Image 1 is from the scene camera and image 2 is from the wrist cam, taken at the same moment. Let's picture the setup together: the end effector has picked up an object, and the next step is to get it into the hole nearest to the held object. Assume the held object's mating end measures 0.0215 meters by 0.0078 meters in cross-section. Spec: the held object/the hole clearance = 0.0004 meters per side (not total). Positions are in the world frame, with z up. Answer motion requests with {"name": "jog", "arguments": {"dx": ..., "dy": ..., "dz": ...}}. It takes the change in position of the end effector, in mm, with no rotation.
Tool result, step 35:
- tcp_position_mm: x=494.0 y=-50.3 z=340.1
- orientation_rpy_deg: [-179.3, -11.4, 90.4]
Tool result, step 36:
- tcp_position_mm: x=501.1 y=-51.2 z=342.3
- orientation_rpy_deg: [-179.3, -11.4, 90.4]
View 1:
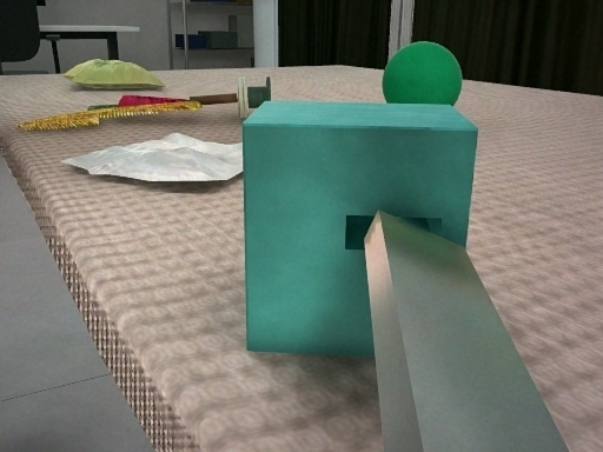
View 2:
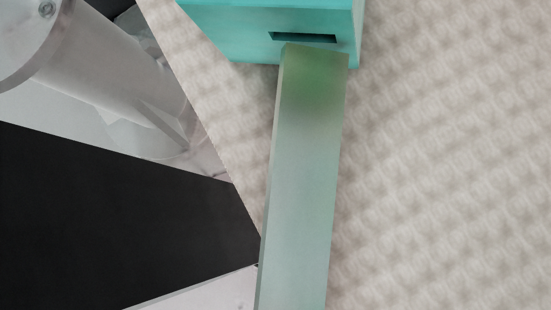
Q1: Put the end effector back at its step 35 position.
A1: {"name": "jog", "arguments": {"dx": -7.1, "dy": 0.9, "dz": -2.2}}
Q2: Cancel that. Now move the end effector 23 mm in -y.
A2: {"name": "jog", "arguments": {"dx": 0.0, "dy": -23.0, "dz": 0.0}}
